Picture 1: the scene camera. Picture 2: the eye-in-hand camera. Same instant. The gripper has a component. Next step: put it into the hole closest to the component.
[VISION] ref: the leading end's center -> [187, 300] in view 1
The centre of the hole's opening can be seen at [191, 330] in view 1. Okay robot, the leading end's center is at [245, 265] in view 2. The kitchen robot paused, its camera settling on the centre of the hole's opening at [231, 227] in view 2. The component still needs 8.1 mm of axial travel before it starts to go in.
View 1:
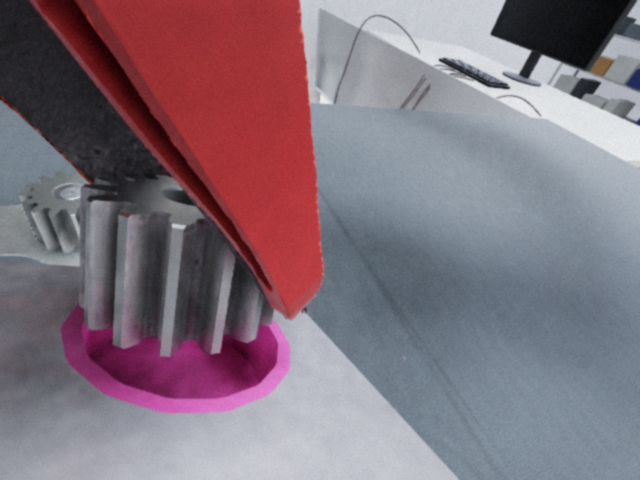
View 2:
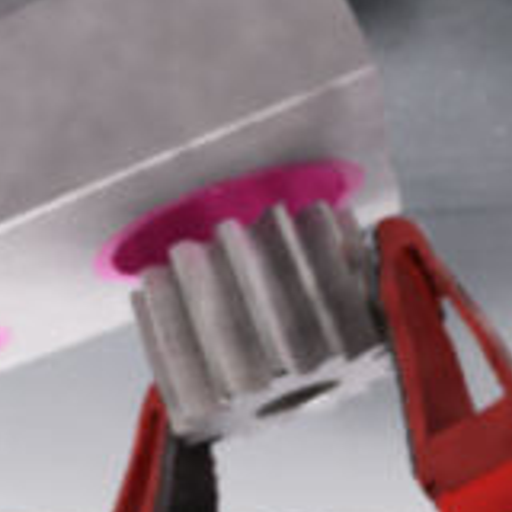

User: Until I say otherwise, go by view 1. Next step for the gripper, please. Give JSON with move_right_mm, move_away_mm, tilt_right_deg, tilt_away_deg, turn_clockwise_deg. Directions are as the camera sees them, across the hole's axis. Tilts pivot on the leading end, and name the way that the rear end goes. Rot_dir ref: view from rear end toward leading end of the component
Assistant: {"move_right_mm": 2.9, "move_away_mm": 0.5, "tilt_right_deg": 8, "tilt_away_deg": 1, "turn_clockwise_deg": 0}
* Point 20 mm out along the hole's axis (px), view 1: [213, 258]
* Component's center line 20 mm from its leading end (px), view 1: [196, 221]
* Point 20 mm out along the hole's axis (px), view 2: [269, 330]
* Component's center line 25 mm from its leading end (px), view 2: [297, 396]
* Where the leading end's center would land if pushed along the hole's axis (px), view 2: [230, 223]
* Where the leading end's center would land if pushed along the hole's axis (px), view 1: [179, 329]
